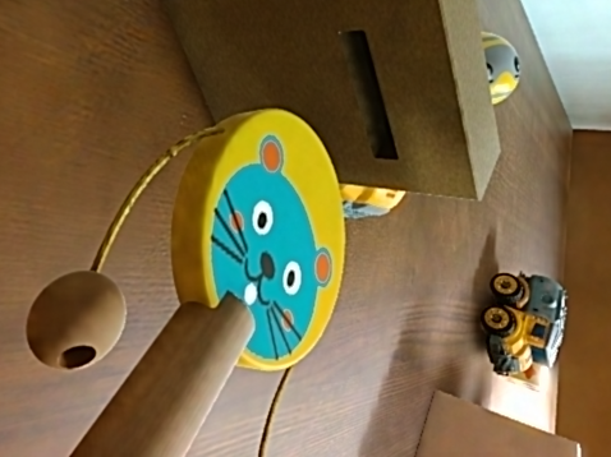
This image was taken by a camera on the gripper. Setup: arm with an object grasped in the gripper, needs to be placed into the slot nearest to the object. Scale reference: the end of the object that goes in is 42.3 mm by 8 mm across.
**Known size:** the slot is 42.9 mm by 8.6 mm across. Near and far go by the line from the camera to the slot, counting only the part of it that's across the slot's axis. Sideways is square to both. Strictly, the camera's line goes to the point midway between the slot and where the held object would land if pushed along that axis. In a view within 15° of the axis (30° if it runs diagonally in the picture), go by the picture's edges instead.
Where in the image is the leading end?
[317, 160]
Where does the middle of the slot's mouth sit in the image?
[369, 98]
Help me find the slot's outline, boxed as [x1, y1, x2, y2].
[337, 29, 399, 160]
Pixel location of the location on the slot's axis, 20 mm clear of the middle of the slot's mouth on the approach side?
[337, 136]
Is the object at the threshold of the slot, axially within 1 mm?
no
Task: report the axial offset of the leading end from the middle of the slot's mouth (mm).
27.9
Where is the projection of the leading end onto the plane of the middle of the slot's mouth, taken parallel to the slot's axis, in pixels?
[364, 105]
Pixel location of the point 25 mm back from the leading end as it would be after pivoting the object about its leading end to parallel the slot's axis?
[260, 227]
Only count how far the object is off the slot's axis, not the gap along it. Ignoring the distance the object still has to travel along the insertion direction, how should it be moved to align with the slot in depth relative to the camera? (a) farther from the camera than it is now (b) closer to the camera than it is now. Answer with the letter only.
b
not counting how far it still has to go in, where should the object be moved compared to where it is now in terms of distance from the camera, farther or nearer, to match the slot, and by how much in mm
nearer, 3.3 mm
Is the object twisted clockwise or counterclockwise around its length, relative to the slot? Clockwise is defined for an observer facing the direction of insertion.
counterclockwise
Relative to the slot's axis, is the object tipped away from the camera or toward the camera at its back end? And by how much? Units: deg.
7 deg toward
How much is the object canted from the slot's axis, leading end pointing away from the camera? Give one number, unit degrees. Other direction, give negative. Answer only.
7
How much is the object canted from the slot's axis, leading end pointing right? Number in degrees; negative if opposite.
-5
